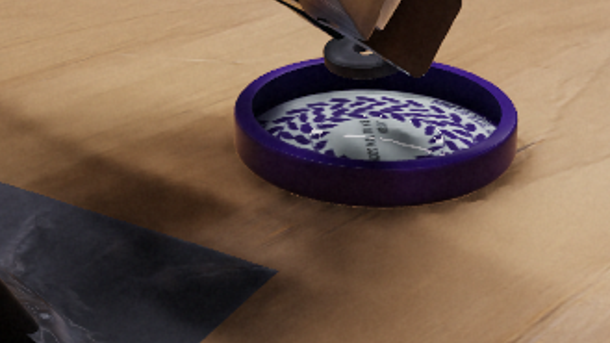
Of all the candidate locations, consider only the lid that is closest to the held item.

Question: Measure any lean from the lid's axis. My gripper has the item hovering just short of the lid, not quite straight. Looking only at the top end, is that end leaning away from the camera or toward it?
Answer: Toward the camera.
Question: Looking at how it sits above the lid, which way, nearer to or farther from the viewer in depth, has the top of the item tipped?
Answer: Toward the viewer
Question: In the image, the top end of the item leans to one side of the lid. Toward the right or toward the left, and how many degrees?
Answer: Toward the left, 8°
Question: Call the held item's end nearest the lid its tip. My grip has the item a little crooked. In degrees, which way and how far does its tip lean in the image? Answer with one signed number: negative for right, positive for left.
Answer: -8°
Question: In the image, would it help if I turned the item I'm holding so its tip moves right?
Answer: No
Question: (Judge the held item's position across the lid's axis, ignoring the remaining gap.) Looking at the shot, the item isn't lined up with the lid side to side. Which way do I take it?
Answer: Right
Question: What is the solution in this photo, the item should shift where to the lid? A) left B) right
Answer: B
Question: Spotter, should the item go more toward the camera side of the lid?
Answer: No
